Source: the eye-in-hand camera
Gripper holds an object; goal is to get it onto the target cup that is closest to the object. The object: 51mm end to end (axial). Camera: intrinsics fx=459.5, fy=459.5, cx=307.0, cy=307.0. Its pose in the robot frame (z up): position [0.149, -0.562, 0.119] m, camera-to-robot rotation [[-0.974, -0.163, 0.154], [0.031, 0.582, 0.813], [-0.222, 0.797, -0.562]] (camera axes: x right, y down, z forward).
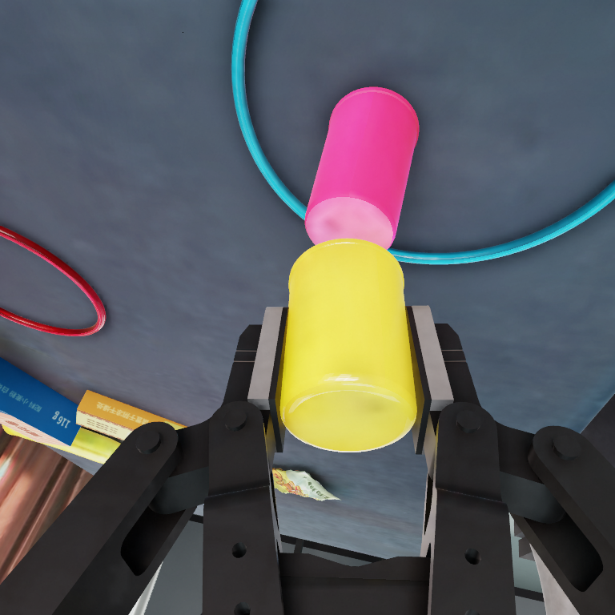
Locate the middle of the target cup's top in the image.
[348, 233]
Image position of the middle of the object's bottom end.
[345, 283]
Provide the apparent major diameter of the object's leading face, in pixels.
114 px
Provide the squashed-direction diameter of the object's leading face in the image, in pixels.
84 px
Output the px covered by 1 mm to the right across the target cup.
3.3
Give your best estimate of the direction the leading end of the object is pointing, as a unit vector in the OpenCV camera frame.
[0.05, -0.71, 0.70]
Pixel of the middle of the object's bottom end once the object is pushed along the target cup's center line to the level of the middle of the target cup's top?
[349, 269]
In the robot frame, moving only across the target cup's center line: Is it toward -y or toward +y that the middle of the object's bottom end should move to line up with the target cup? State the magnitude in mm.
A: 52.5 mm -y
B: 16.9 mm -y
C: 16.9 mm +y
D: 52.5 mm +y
B
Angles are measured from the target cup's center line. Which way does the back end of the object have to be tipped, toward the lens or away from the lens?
Away from the lens
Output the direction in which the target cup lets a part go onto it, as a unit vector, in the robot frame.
[0.00, 0.00, -1.00]
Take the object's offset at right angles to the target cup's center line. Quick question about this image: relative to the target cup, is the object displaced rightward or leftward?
It's displaced rightward.
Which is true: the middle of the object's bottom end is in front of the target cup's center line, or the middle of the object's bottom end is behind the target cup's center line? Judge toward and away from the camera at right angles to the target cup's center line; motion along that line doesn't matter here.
behind
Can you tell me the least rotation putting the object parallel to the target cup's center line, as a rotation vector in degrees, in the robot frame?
[-9, 10, 0]
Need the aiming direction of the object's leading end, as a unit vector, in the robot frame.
[0.18, 0.16, -0.97]
